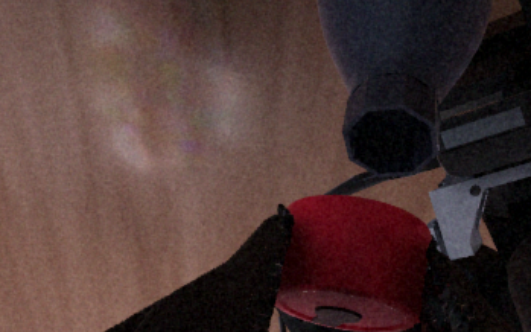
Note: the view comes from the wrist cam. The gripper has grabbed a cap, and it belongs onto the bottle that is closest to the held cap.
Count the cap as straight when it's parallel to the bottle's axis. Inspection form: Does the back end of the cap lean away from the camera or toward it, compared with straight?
The back end leans 21° away from the camera.

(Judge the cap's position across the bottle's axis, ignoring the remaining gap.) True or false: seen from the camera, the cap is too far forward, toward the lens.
True

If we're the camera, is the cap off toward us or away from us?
toward us

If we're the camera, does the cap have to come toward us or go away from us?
away from us

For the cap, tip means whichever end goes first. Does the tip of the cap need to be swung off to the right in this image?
No.

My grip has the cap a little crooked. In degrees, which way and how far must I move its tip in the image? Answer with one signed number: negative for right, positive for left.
3°

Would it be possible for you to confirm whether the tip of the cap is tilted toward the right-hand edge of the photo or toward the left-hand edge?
It is tilted toward the right-hand edge.

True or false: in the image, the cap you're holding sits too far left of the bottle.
True

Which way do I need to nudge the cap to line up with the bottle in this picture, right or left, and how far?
Right, 6 mm
